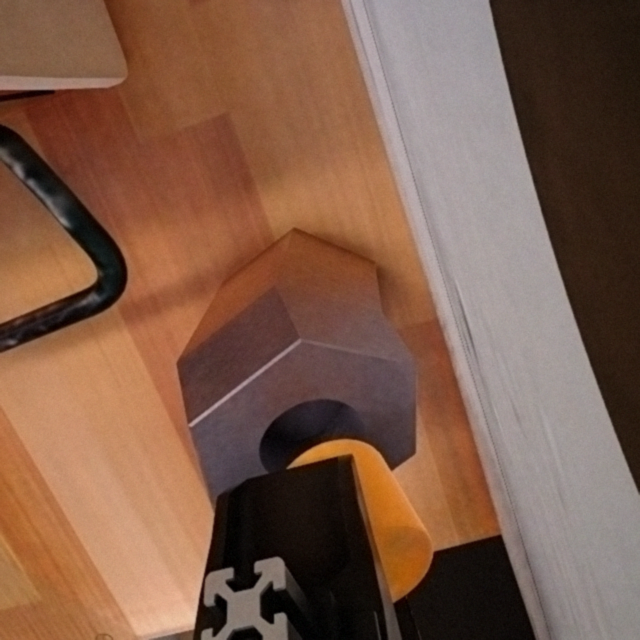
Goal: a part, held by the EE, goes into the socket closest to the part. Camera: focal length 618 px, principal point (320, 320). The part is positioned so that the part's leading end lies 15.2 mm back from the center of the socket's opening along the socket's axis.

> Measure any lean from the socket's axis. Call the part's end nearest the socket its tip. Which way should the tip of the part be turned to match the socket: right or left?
Right
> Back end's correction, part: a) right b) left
b
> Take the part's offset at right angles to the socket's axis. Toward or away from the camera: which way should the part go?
Away from the camera
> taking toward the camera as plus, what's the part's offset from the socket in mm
+3 mm
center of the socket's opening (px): (313, 442)
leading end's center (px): (330, 481)
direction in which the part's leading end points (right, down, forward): [-0.34, -0.53, 0.78]
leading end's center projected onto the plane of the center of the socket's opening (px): (311, 434)
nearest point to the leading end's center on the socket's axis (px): (333, 488)
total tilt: 3°
